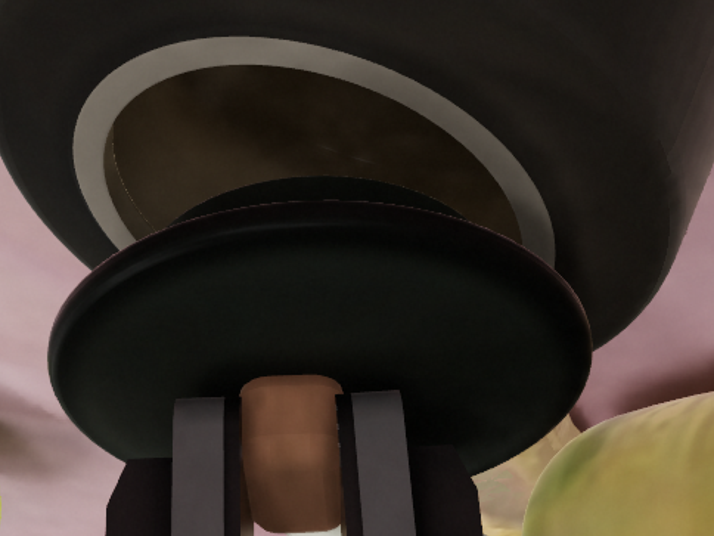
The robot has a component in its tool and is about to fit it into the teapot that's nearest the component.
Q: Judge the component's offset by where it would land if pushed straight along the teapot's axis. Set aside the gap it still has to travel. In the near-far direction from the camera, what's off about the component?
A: It's too far from the camera.
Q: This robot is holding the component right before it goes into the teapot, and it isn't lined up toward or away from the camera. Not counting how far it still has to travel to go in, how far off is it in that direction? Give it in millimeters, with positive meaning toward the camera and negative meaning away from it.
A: -1.9 mm
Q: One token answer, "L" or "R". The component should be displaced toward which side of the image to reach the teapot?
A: L
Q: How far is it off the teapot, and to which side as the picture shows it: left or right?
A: 3.4 mm to the right
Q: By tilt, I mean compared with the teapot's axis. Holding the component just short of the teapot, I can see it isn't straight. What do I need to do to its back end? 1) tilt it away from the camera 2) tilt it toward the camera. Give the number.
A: 1
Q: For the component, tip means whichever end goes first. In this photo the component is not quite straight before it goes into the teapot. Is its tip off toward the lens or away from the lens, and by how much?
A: Away from the lens, 3°
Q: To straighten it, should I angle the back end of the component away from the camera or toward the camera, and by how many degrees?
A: Away from the camera, 3 degrees
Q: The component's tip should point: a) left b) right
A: b
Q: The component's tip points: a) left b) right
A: a
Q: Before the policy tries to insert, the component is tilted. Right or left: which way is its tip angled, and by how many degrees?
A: Left, 15 degrees
